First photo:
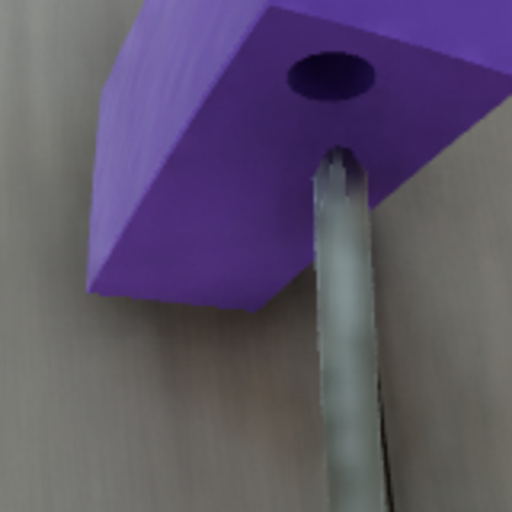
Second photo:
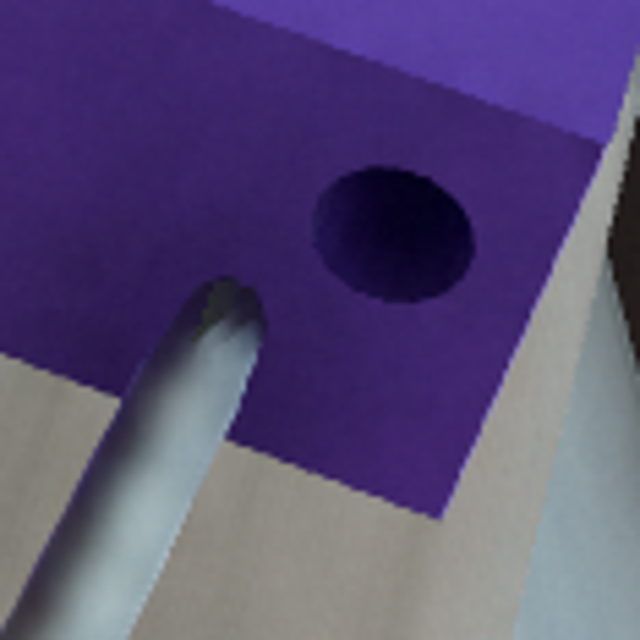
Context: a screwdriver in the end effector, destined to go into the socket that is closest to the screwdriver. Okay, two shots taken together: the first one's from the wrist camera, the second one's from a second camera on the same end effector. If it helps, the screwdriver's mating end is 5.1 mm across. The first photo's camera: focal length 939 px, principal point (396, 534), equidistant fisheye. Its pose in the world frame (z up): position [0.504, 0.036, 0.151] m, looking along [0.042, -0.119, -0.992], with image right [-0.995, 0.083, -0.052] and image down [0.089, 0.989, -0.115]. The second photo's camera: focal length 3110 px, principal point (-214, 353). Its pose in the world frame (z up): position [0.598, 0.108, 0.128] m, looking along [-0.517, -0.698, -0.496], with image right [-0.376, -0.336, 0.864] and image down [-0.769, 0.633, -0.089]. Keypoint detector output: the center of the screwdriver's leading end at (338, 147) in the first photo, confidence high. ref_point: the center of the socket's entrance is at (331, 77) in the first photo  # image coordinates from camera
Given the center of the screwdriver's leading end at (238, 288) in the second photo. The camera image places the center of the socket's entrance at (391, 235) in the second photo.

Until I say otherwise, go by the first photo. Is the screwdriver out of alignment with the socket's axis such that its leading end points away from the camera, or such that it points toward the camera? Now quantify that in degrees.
toward, 3.9°

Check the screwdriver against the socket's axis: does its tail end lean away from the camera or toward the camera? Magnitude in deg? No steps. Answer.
away, 3.9°

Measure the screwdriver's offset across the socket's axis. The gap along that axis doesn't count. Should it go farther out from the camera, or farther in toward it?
Farther in toward the camera, 7.2 mm.

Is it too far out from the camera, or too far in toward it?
Too far out from the camera, 7.2 mm.

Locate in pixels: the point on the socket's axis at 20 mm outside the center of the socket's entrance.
(336, 273)

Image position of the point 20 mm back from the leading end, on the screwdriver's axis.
(346, 343)

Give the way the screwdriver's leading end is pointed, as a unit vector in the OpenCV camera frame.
[-0.05, -1.00, 0.05]

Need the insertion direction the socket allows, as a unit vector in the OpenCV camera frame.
[-0.05, -0.99, 0.12]

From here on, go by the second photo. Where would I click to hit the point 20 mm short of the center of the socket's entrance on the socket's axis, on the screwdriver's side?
(299, 491)

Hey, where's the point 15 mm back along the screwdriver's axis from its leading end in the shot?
(140, 479)

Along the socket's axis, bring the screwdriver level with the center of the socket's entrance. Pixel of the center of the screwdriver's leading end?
(255, 248)

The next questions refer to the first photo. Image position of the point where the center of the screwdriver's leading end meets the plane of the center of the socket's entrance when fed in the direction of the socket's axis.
(337, 118)

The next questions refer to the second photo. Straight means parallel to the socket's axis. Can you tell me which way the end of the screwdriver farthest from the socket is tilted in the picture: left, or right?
Left

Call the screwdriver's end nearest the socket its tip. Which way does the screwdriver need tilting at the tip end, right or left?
Left
